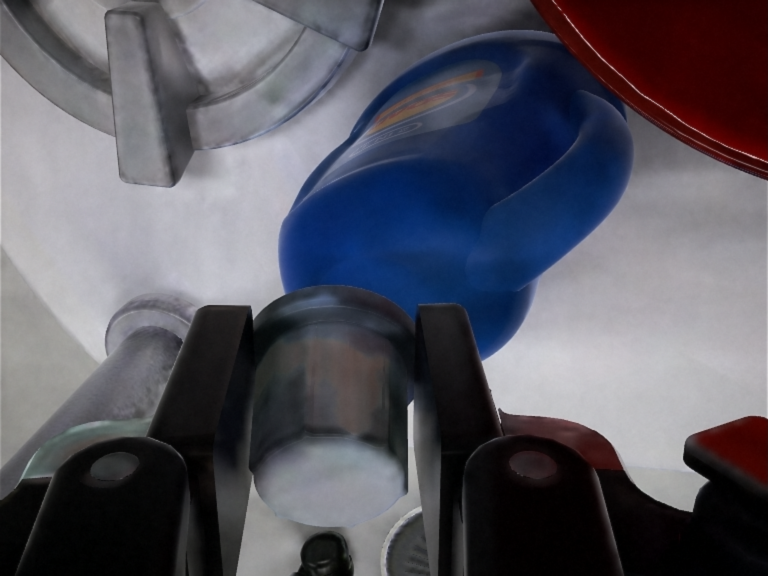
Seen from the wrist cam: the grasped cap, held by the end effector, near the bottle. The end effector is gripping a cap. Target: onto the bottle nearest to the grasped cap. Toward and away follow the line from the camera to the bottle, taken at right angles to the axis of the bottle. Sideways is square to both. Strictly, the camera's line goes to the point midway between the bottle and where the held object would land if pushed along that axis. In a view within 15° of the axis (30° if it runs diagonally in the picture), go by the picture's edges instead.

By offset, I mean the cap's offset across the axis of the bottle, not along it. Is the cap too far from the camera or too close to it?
Too close to the camera, by 7.6 mm.
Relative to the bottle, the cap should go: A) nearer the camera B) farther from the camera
B
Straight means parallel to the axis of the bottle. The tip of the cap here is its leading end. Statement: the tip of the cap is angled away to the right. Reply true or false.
false
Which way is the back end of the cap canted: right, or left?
It's canted right.
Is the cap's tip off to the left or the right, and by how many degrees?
The left, 20°
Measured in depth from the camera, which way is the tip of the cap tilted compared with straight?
Toward the camera
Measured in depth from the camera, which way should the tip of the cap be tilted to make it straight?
Away from the camera
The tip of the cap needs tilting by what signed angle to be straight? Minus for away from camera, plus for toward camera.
-2°
